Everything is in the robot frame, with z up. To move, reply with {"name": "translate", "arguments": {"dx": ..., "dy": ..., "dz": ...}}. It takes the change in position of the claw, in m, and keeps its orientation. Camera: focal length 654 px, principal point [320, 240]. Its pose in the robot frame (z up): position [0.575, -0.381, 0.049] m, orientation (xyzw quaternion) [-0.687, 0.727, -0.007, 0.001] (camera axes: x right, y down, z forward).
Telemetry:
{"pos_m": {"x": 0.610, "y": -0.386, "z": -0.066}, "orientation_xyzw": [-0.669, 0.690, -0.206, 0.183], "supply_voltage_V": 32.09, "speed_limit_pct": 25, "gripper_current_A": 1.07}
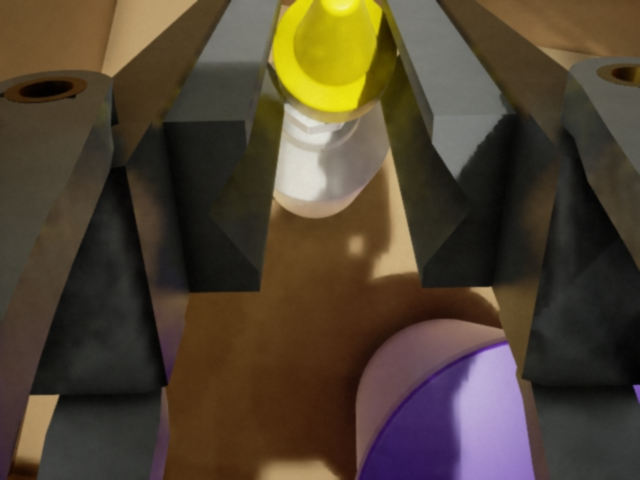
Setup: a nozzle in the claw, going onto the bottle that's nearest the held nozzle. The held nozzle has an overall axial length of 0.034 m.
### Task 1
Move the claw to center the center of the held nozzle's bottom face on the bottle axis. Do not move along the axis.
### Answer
{"name": "translate", "arguments": {"dx": -0.003, "dy": 0.003, "dz": 0.000}}
